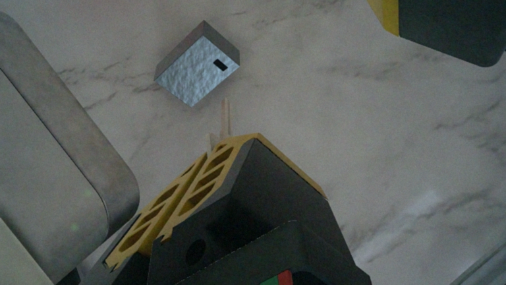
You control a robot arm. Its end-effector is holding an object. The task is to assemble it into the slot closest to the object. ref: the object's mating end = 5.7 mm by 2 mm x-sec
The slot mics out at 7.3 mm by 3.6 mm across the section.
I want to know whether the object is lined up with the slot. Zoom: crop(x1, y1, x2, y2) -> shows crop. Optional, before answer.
crop(130, 0, 290, 160)
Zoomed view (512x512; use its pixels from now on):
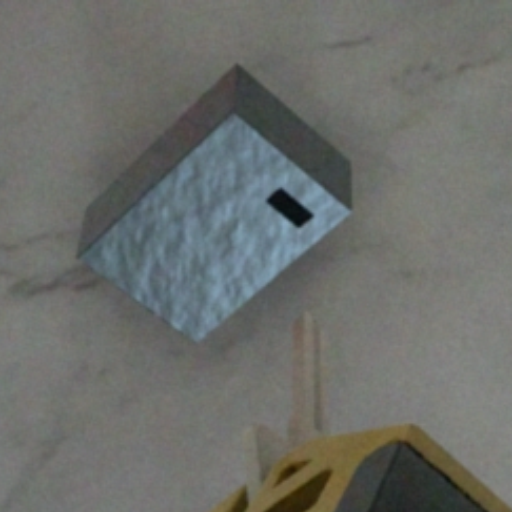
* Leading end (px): [308, 318]
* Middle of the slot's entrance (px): [289, 208]
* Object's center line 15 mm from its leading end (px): [310, 389]
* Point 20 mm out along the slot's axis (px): [288, 287]
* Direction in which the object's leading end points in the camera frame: [-0.06, -0.68, 0.74]
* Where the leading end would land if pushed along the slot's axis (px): [309, 194]
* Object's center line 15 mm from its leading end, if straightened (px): [308, 391]
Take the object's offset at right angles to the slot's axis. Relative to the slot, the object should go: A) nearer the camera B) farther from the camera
B
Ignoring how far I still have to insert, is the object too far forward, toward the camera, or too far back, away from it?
It's too far forward.
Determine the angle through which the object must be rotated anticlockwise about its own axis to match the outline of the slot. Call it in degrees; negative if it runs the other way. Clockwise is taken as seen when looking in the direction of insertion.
+8.9
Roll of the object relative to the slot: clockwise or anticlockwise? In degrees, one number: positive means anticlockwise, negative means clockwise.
-8.9
